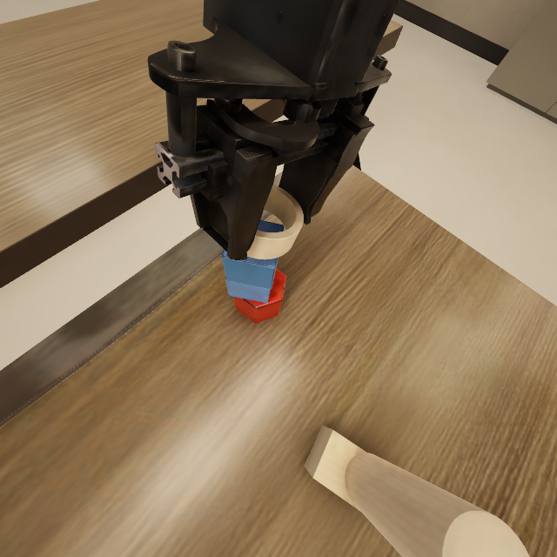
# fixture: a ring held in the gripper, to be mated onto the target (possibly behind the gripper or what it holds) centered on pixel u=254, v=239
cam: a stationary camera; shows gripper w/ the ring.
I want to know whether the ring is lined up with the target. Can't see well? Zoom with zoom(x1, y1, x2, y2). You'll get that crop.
zoom(180, 170, 310, 300)
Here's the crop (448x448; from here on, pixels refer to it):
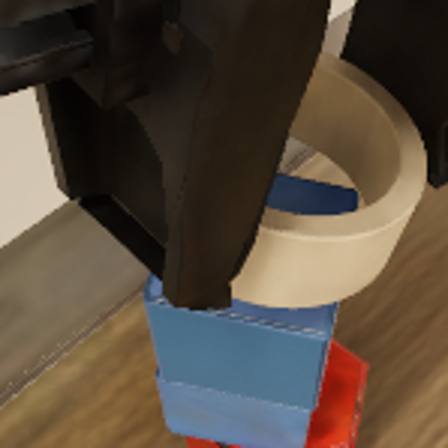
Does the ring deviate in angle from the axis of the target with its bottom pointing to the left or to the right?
Left
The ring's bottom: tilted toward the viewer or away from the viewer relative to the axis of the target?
Toward
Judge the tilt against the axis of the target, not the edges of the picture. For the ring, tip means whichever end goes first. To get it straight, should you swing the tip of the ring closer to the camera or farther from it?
farther
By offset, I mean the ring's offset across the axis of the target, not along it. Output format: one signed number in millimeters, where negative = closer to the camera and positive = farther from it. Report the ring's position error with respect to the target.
1.8
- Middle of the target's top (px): (255, 240)
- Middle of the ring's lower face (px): (266, 203)
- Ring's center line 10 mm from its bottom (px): (282, 155)
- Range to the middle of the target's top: 14.0 cm
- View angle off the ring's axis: 46°
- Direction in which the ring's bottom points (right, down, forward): [-0.29, 0.54, 0.79]
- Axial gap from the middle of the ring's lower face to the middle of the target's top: 7.6 mm
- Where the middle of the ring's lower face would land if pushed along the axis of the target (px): (265, 231)
